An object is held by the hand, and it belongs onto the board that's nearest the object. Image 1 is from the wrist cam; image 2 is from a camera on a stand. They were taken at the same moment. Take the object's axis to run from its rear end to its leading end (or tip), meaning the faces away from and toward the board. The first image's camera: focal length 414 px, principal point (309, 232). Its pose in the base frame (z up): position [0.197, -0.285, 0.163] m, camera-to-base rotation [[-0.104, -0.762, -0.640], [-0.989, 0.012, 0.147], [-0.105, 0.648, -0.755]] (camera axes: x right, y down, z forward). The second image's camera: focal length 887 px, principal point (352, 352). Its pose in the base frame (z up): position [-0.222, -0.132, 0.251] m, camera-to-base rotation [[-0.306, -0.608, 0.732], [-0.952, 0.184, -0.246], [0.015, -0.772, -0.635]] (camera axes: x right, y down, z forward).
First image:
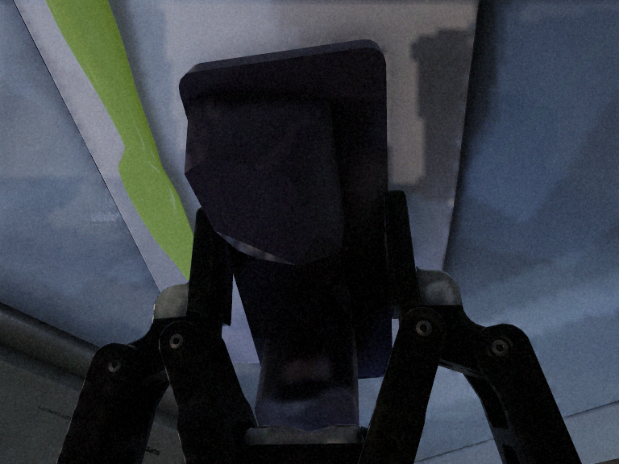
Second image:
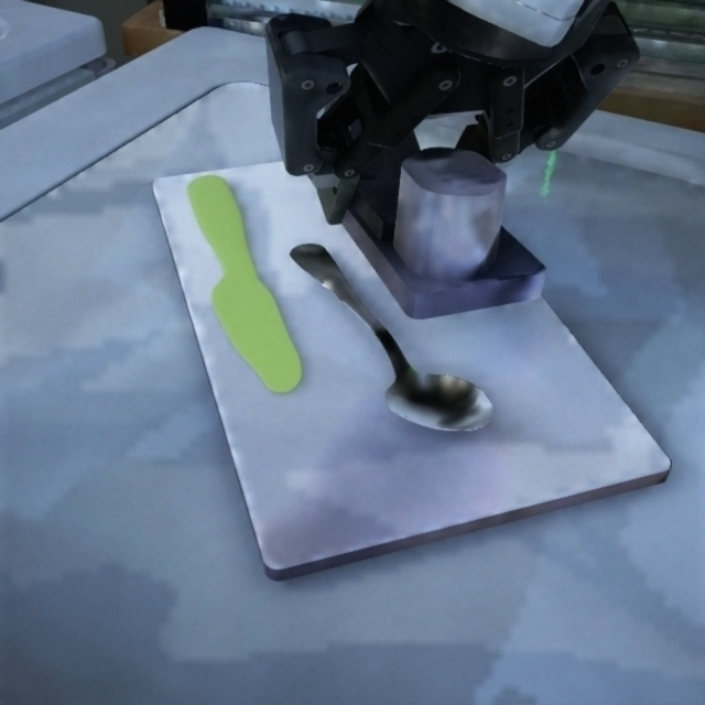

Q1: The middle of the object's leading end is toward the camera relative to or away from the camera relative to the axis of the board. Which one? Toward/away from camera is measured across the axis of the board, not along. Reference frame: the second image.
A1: away

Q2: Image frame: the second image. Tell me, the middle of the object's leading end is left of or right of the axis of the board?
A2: right

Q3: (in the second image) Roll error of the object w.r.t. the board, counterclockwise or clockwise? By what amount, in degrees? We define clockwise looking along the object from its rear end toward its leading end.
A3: counterclockwise, 2 degrees

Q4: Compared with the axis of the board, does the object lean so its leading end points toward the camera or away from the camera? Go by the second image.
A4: toward

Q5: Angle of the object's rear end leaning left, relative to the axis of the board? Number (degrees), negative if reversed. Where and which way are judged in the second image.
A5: -3

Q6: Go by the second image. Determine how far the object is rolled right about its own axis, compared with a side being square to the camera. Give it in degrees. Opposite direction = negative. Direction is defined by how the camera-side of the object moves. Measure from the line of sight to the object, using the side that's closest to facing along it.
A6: 26
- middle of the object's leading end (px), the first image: (309, 247)
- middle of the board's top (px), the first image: (273, 197)
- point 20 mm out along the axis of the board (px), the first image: (265, 225)
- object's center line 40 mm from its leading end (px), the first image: (304, 329)
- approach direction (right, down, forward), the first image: [0.10, -0.65, 0.75]
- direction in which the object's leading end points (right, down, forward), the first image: [0.04, -0.60, 0.80]
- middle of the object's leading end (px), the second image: (409, 226)
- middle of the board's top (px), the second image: (364, 293)
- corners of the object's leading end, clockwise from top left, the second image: (297, 167), (408, 158), (549, 300), (410, 320)
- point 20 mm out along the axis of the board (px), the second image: (365, 256)
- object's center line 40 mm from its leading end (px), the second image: (418, 139)
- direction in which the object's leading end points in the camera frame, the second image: [-0.06, 0.82, 0.57]
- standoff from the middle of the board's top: 33 mm
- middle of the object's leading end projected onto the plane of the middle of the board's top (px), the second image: (405, 287)
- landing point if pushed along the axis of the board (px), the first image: (317, 198)
